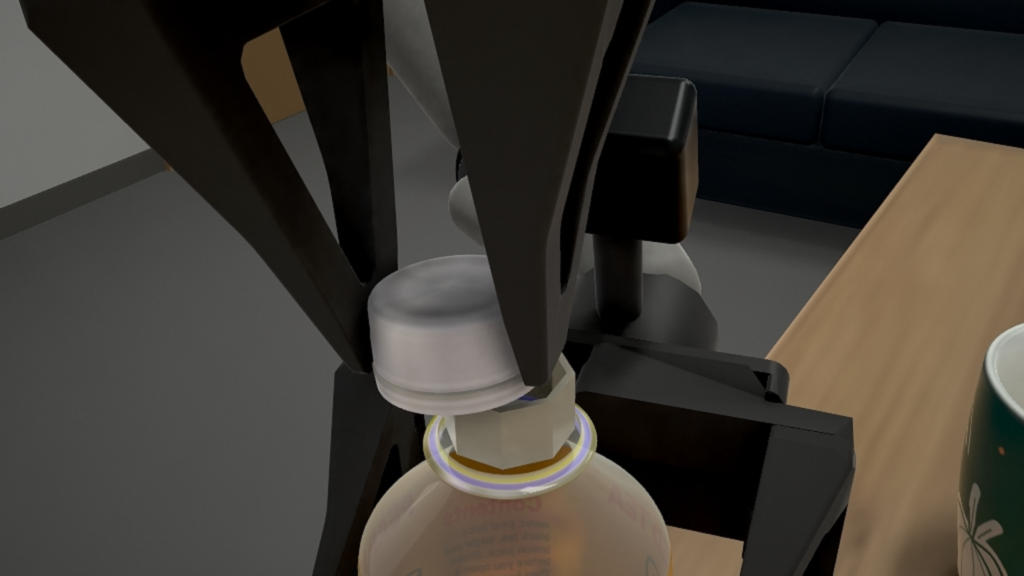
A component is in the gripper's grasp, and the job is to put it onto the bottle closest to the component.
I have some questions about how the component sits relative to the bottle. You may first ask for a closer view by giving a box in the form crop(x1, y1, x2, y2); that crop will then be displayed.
crop(280, 196, 660, 576)
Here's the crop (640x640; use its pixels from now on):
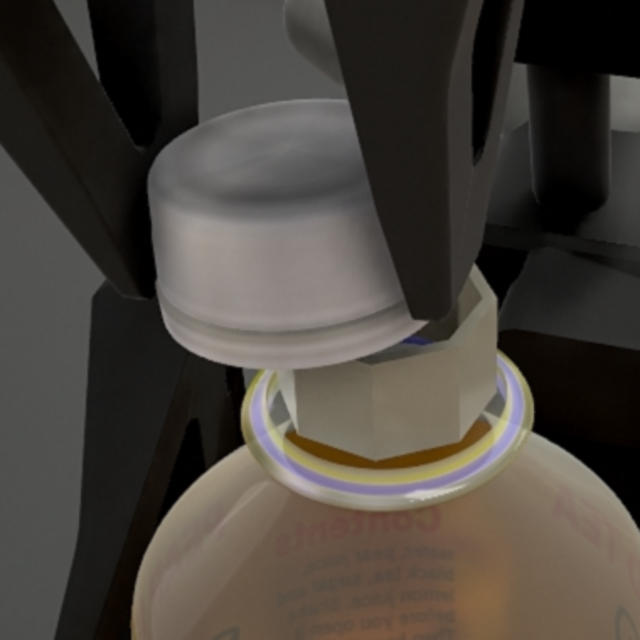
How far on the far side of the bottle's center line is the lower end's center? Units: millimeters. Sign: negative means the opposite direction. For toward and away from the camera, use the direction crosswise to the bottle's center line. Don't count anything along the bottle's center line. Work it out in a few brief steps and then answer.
Lower end at (306,291), bottle at (383,294)
Gap along the axis ≈ 2.7 mm
Pushed straight on, it lands at (307,312)
Its miss has a component of 13.5 px to the near side
Scale that way ≈ 5.54 px/mm
Offset = 13.5 / 5.54 = 2.4 mm
Answer: -2.4
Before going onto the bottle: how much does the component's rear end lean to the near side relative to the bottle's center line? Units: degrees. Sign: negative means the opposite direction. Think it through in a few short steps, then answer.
Lower end at (306,291)
10 mm back along its center line: (295,205)
If it were straight, that would be at (300,209)
The difference has a component of 5.1 px to the far side
At about 5.26 px/mm, that's 5.1 / 5.26 = 1.0 mm
Its rear end leans asin(1.0 / 10) = 6° that way, so its lower end points to the near side
Answer: -6
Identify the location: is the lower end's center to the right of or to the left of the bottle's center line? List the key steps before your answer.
Lower end at (306,291), bottle at (383,294)
Gap along the axis ≈ 2.7 mm
Pushed straight on, it lands at (307,312)
Its miss has a component of 76.1 px left
Scale that way ≈ 9.53 px/mm
Offset = 76.1 / 9.53 = 8.0 mm
Answer: left
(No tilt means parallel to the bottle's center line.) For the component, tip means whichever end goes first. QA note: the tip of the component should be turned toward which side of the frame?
Left
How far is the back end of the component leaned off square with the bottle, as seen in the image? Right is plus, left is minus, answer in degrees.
-3°
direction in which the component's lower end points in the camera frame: [0.09, 0.90, 0.42]
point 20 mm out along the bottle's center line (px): (376,129)
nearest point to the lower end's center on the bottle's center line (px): (382,273)
